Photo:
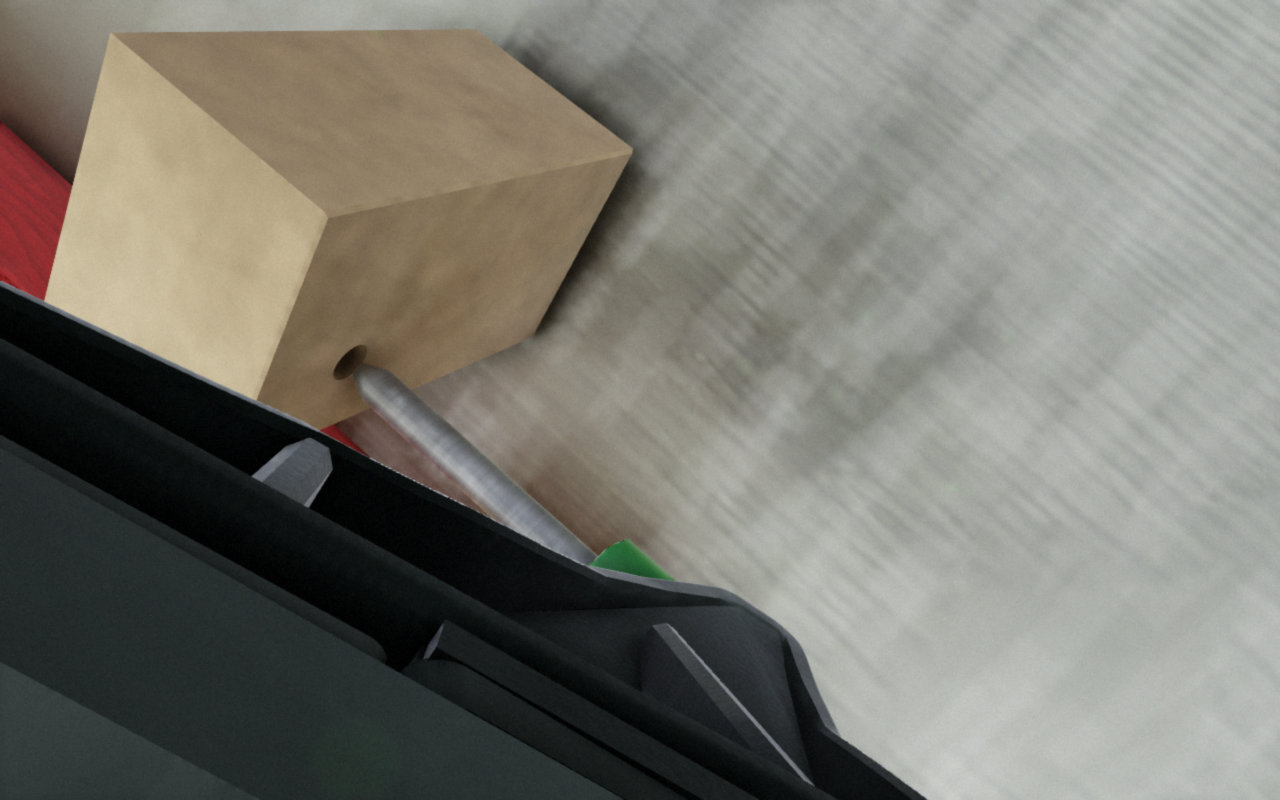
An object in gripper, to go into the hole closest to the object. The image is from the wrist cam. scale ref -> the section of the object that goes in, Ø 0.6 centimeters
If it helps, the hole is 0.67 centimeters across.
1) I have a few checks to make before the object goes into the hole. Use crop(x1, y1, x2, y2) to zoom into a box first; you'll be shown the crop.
crop(310, 310, 510, 510)
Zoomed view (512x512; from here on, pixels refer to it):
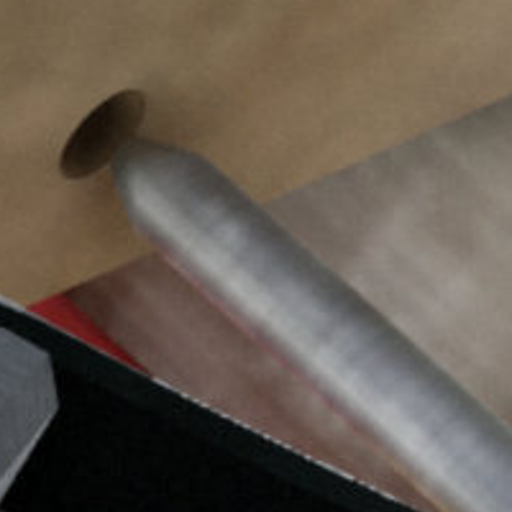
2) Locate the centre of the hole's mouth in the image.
[103, 134]
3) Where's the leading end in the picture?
[126, 153]
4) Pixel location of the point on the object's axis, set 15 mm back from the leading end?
[300, 310]
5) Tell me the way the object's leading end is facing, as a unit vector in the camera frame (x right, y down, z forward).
[-0.74, -0.61, 0.28]
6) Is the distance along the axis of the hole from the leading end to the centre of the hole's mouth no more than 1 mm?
yes
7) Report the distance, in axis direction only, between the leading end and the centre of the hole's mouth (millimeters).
0.4
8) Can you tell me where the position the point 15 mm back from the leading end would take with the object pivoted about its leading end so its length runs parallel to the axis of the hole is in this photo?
[308, 312]
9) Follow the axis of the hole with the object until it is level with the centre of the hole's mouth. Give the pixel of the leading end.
[121, 149]
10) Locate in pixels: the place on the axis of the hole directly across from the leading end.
[108, 138]
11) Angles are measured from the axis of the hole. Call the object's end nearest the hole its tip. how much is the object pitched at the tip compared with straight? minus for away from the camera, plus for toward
-4.2°
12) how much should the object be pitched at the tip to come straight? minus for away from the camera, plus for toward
+4.2°
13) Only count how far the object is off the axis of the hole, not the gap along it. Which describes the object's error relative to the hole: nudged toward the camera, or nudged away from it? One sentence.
It's nudged away from the camera.
